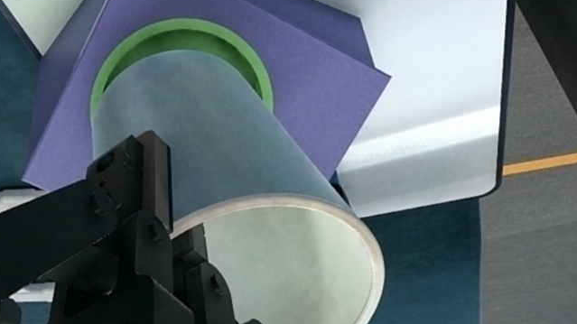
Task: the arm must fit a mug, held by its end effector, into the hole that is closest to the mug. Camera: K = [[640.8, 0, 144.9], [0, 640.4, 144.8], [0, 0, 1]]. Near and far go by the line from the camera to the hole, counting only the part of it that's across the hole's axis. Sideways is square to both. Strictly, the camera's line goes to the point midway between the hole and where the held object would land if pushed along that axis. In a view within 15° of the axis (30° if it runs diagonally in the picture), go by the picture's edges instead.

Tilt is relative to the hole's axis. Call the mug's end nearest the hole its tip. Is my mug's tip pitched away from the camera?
No.

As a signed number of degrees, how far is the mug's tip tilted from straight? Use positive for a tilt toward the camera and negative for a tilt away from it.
+17.4°

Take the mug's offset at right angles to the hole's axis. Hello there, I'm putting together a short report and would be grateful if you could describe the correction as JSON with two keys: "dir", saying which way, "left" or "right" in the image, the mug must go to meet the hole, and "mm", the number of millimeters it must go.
{"dir": "right", "mm": 5.2}

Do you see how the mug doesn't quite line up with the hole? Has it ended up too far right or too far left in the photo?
It's ended up too far left.
